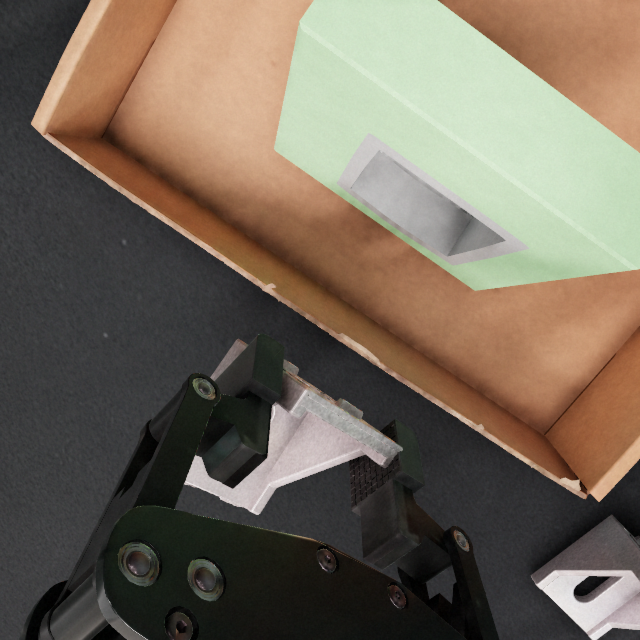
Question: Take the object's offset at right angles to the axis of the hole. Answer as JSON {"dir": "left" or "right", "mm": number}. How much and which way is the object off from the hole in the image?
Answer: {"dir": "right", "mm": 2.7}

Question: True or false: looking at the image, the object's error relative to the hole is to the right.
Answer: True

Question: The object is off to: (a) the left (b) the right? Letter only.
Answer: b
